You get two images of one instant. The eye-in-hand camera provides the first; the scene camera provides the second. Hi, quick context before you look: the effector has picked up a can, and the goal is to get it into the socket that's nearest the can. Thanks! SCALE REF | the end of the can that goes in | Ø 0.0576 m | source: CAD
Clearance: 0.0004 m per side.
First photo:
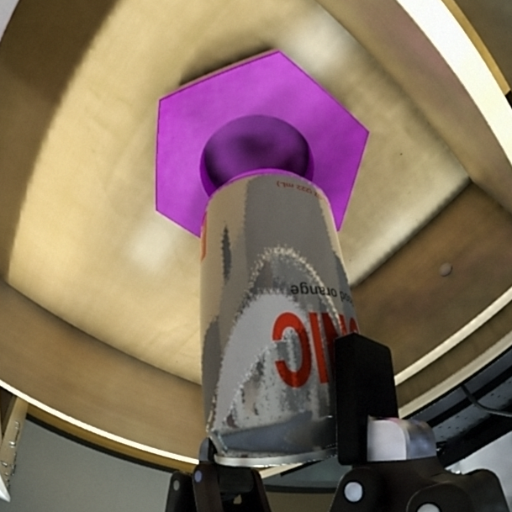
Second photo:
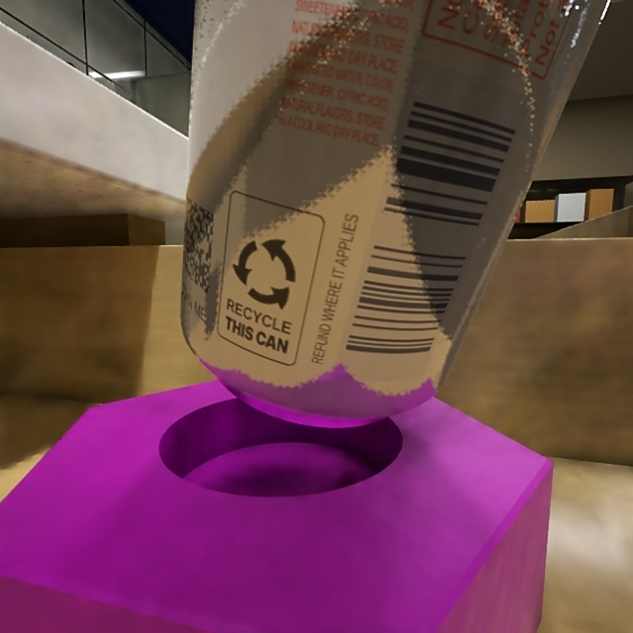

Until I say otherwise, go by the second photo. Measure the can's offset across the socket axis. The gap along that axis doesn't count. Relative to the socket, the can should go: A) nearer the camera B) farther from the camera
B
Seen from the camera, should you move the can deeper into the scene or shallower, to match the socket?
Deeper
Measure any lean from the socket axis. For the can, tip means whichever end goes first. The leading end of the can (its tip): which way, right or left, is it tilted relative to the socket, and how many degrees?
Left, 10°
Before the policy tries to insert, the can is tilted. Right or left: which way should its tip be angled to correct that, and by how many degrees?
Right, 10 degrees
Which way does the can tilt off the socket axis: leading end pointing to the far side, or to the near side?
far side
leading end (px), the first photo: (265, 203)
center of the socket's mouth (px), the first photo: (256, 171)
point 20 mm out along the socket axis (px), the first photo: (257, 188)
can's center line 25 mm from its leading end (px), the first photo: (269, 250)
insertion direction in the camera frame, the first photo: [-0.15, -0.51, 0.85]
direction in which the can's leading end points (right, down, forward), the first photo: [-0.15, -0.80, 0.58]
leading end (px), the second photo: (310, 357)
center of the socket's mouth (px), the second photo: (284, 428)
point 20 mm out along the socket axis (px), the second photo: (284, 350)
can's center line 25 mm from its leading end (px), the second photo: (334, 254)
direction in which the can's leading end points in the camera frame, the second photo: [-0.20, 0.88, 0.42]
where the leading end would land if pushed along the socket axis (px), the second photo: (310, 438)
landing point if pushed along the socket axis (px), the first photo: (264, 185)
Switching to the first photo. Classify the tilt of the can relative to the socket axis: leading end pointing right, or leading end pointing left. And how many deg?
left, 1°
